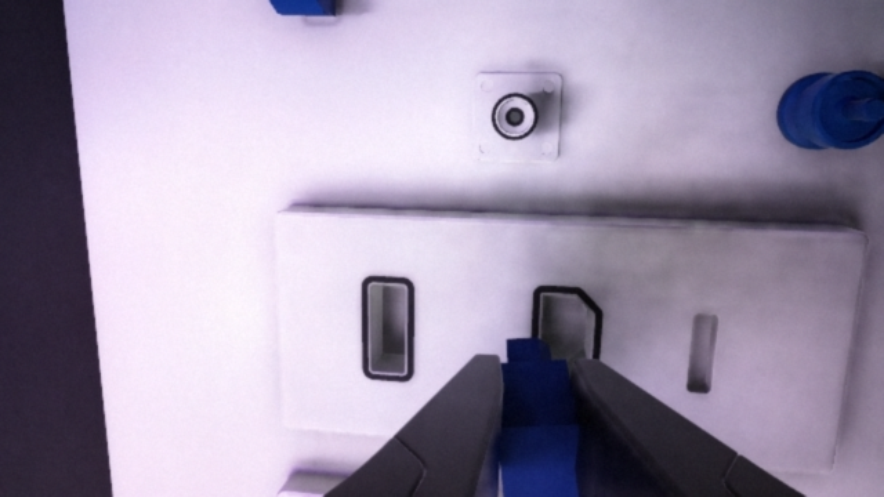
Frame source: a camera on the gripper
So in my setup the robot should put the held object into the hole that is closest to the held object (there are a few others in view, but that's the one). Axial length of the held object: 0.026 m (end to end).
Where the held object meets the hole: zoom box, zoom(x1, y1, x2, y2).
zoom(400, 237, 660, 497)
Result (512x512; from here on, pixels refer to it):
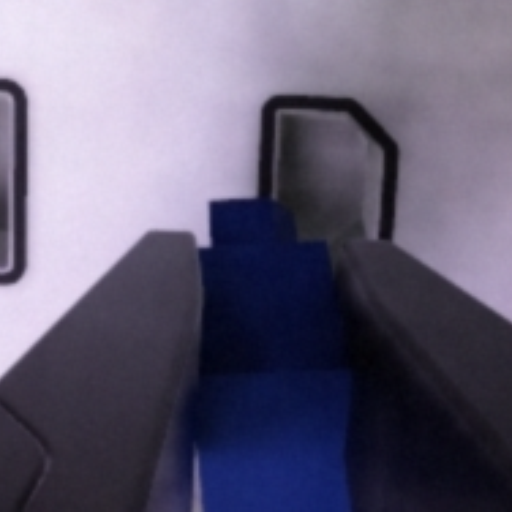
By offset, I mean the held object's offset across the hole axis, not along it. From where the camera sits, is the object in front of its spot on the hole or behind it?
behind
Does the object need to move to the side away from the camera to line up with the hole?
No
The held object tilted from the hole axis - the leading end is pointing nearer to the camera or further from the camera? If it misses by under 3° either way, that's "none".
Nearer
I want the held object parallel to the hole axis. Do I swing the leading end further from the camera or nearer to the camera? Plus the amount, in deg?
Further, 15°
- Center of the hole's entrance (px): [325, 202]
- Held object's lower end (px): [255, 268]
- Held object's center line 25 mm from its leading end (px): [275, 463]
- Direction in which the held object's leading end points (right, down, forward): [0.06, -0.44, 0.89]
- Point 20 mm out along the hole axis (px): [338, 279]
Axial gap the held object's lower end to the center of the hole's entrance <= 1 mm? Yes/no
No
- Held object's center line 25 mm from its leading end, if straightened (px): [254, 394]
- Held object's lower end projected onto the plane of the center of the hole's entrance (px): [255, 233]
